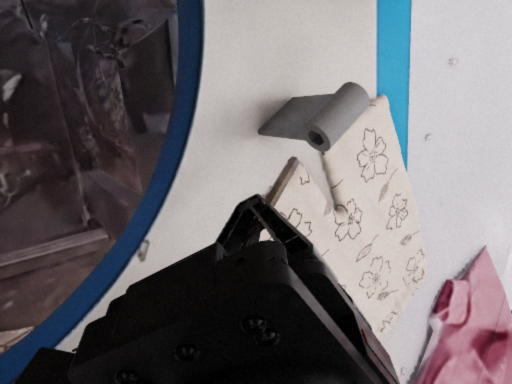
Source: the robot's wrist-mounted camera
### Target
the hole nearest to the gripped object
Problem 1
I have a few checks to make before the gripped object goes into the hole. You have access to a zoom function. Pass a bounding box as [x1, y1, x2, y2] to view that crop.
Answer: [230, 110, 330, 210]
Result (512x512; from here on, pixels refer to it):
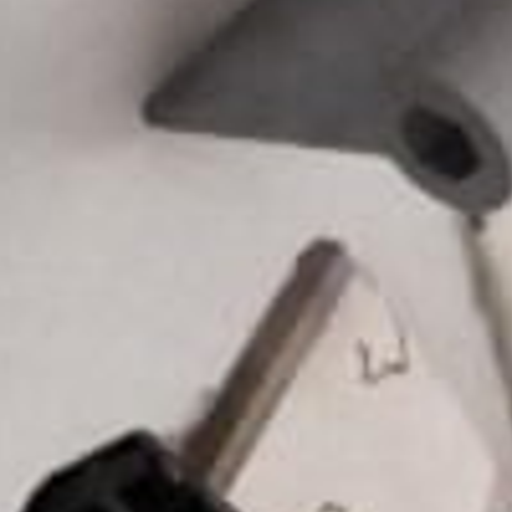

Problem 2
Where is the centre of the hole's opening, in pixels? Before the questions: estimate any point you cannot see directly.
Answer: (438,143)

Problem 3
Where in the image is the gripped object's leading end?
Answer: (331,253)

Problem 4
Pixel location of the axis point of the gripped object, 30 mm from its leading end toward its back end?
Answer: (215,452)

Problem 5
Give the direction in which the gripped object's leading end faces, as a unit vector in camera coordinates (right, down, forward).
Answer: [0.45, -0.73, 0.52]

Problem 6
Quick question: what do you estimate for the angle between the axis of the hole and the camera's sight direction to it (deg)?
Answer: 58.4 degrees

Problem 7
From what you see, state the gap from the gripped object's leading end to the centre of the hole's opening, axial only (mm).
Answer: 21 mm

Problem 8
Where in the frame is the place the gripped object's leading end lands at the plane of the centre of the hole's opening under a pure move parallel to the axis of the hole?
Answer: (442,137)

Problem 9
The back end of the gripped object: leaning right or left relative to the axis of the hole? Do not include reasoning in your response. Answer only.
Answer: right

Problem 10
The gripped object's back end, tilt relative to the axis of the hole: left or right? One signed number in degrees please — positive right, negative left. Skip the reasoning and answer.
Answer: 10.5

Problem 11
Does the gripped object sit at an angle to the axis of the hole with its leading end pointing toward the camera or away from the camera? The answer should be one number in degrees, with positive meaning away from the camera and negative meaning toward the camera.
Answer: 12.6
